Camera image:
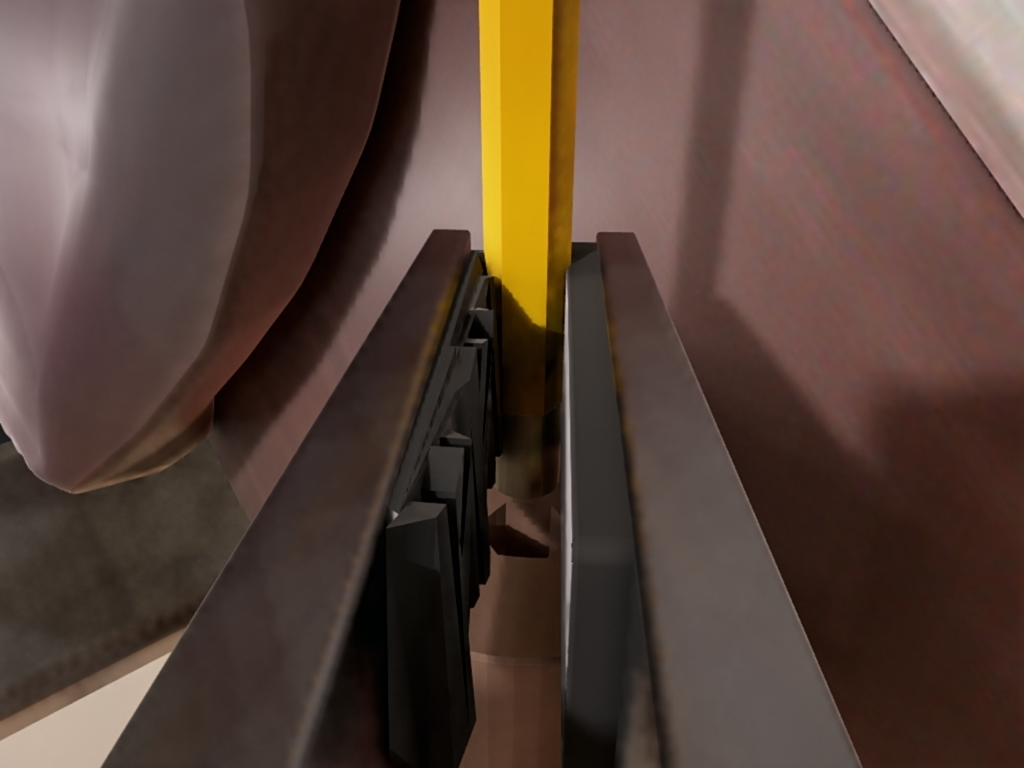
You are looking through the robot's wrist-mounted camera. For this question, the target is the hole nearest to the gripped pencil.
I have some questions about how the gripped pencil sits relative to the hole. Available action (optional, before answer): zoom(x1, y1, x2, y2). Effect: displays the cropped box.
zoom(270, 200, 710, 640)
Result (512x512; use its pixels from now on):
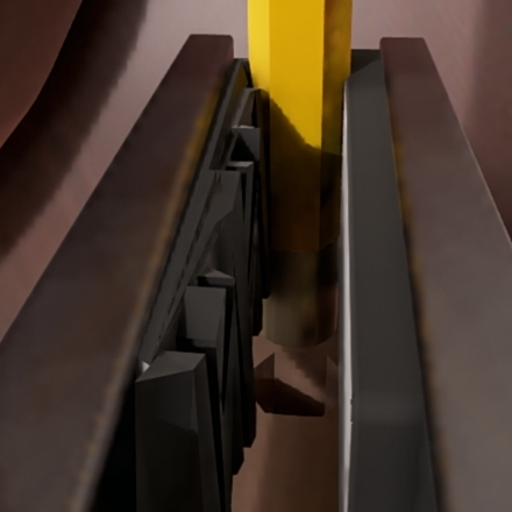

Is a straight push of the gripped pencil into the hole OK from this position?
Yes. It's lined up and straight, so push it straight in.

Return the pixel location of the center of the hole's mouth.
(297, 382)

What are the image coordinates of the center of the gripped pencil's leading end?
(297, 324)

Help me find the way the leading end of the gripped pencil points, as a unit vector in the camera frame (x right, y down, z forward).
[0.00, 0.87, 0.49]

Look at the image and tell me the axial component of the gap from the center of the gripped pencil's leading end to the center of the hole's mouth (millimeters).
6.8

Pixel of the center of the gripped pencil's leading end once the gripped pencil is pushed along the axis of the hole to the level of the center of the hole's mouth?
(295, 383)
